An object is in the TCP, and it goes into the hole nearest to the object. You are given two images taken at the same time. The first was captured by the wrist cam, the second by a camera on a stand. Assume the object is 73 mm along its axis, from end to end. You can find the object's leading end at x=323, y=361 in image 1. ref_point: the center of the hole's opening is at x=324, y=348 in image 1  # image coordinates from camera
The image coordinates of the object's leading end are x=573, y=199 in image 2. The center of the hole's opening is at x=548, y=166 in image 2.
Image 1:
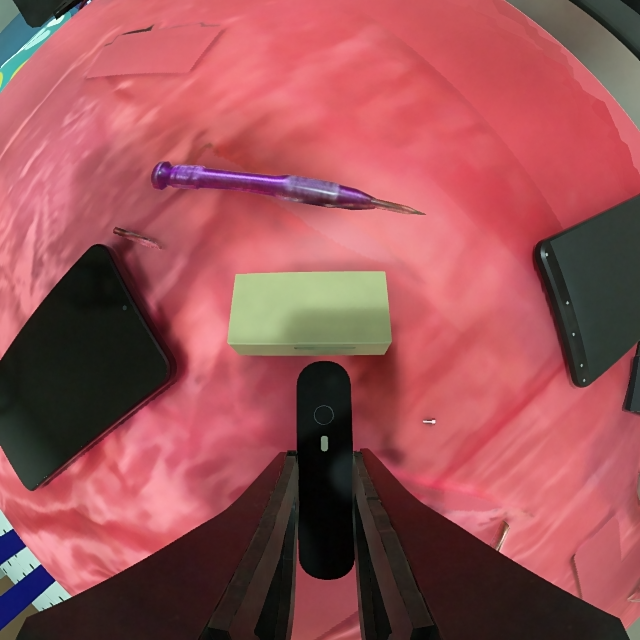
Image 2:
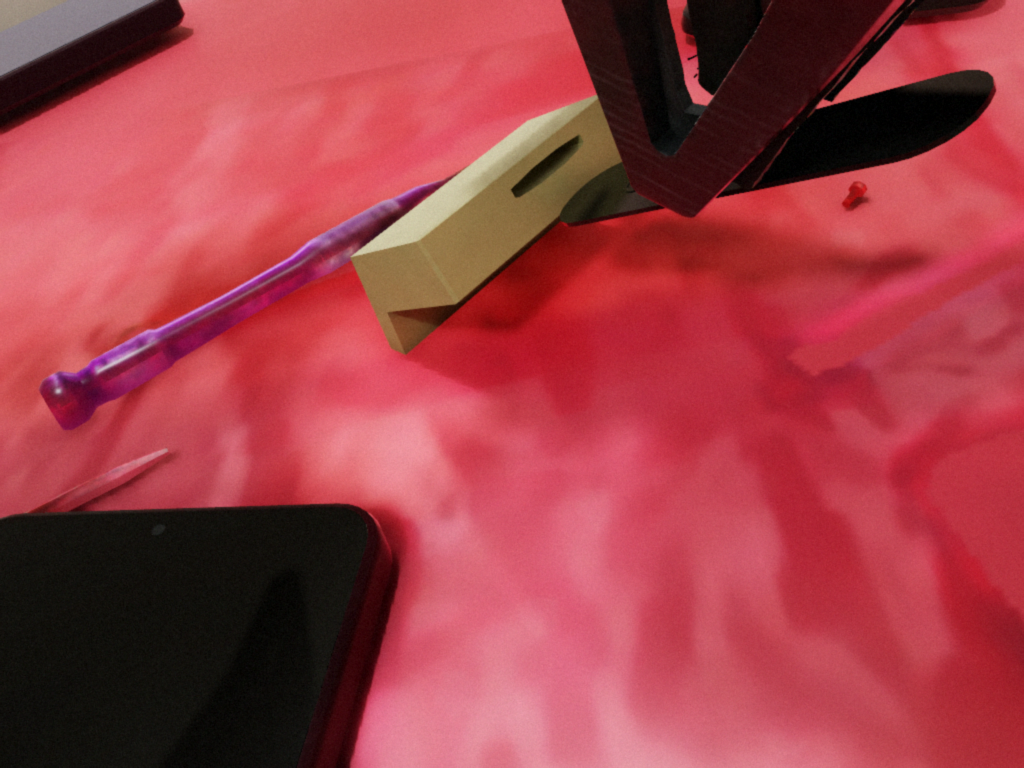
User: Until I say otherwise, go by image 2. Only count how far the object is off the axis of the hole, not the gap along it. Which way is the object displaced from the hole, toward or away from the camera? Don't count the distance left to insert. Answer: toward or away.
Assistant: away
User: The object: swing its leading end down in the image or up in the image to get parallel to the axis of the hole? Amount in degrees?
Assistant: 0 deg
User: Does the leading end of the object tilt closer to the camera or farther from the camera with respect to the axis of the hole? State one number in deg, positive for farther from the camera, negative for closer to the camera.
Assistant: -1
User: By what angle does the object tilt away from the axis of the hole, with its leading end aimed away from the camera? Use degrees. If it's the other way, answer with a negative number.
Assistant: -1
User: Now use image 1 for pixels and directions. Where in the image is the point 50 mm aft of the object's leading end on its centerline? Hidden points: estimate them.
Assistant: x=325, y=515
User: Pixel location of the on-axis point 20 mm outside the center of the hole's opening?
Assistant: x=325, y=413
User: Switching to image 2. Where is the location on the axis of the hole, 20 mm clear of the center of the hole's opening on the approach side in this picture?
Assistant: x=625, y=143
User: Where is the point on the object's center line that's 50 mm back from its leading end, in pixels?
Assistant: x=815, y=142
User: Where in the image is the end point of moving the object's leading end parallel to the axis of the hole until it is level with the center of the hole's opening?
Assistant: x=565, y=201
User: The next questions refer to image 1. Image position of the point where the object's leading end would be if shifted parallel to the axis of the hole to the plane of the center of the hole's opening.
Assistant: x=323, y=354
